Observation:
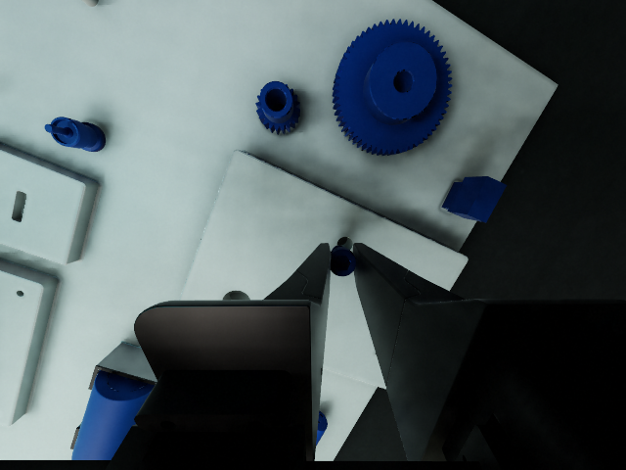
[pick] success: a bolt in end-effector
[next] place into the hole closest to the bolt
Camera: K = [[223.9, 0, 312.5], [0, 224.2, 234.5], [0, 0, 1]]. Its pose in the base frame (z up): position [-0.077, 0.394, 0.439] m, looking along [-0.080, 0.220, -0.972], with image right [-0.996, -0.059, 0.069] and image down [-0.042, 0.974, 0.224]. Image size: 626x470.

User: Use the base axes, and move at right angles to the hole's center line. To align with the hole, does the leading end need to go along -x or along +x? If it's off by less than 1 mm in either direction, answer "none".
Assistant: -x

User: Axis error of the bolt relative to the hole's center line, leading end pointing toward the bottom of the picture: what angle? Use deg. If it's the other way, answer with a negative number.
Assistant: +7.4

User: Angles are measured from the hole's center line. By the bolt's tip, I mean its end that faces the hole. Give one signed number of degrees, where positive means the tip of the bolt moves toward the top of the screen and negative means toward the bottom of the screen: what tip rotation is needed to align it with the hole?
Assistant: 7.4

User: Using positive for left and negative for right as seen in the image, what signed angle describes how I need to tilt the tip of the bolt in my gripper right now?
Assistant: 7.0°

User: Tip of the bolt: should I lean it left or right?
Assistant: Left.

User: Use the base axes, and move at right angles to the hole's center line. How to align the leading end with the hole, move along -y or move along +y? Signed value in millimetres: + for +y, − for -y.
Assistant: -4.5

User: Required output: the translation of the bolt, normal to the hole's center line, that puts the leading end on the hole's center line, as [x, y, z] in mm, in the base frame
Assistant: [-3.6, -4.5, 0.0]

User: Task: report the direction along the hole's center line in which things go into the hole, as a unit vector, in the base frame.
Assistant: [0.00, 0.00, -1.00]

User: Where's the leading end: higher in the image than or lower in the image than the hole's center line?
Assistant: lower
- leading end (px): (338, 252)
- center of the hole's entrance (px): (345, 244)
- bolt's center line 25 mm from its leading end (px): (341, 261)
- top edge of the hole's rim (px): (345, 236)
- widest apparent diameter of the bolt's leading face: 14 px
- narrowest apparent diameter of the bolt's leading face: 14 px
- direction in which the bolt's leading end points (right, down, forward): [0.05, -0.10, 0.99]
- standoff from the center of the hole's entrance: 1.0 mm
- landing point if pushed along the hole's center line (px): (338, 251)
